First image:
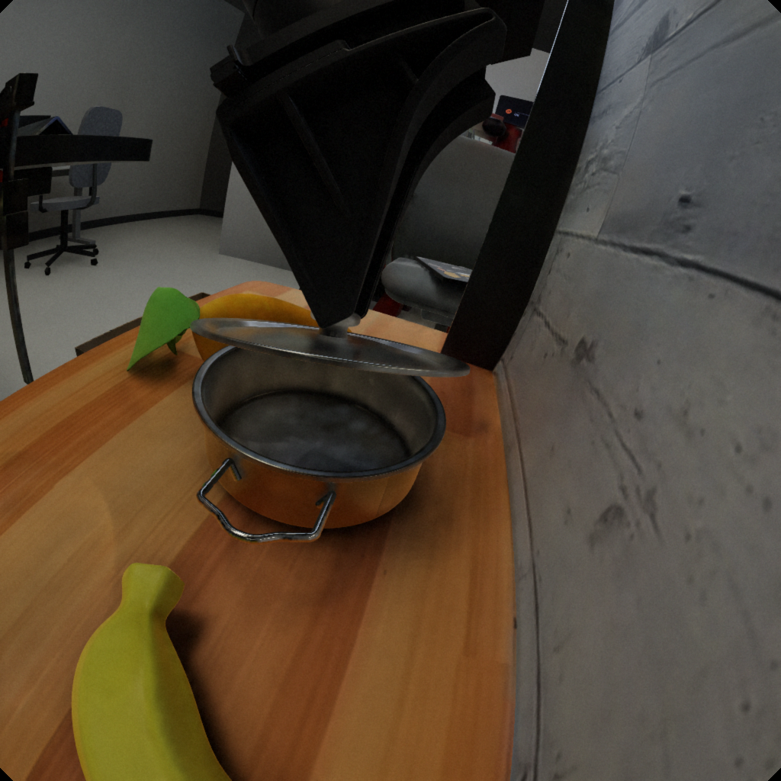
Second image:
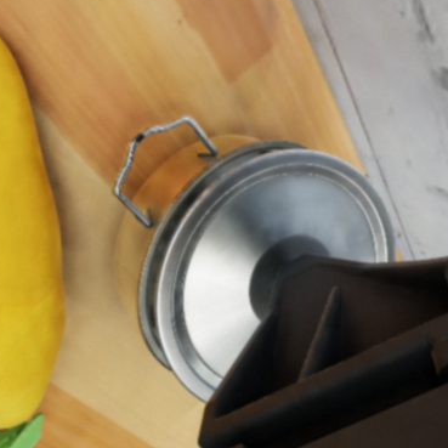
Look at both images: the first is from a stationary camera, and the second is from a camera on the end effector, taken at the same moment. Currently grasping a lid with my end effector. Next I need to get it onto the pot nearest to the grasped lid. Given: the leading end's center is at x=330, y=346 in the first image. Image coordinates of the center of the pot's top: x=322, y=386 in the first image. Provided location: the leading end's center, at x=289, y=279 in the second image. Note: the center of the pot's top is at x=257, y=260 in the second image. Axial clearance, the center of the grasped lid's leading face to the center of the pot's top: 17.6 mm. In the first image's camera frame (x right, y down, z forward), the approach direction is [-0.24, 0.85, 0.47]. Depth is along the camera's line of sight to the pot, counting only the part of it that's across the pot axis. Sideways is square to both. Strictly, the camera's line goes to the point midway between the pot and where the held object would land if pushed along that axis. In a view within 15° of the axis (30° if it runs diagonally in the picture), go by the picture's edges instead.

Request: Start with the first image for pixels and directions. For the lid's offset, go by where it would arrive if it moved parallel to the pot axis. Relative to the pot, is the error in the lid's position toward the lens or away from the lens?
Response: Toward the lens

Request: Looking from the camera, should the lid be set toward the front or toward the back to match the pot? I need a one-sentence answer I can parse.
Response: It should be set toward the back.

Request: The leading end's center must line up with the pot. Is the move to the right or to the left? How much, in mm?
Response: 0 mm

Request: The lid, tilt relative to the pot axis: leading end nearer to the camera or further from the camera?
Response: nearer

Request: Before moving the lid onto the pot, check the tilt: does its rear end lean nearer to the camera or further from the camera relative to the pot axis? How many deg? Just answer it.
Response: further, 18°
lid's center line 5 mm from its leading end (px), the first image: x=332, y=332
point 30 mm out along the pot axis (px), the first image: x=336, y=313
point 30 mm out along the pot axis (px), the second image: x=309, y=292
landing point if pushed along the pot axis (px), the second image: x=260, y=261
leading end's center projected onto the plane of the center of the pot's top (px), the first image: x=322, y=388
